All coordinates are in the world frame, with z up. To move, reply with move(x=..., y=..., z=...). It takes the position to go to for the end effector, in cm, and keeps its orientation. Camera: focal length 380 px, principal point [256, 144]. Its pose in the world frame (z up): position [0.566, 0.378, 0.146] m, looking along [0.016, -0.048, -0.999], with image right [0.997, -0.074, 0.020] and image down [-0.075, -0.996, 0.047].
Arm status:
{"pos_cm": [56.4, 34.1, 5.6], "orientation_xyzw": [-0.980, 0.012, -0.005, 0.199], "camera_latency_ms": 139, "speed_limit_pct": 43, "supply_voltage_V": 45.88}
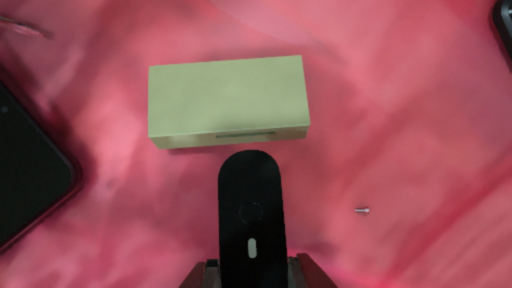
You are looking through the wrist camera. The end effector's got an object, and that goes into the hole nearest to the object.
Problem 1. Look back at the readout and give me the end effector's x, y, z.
[56.4, 34.1, 5.6]
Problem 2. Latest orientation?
[-0.980, 0.012, -0.005, 0.199]
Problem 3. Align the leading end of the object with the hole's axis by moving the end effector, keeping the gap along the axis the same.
move(x=56.4, y=33.7, z=4.5)
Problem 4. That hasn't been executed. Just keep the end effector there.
move(x=56.4, y=34.1, z=5.6)
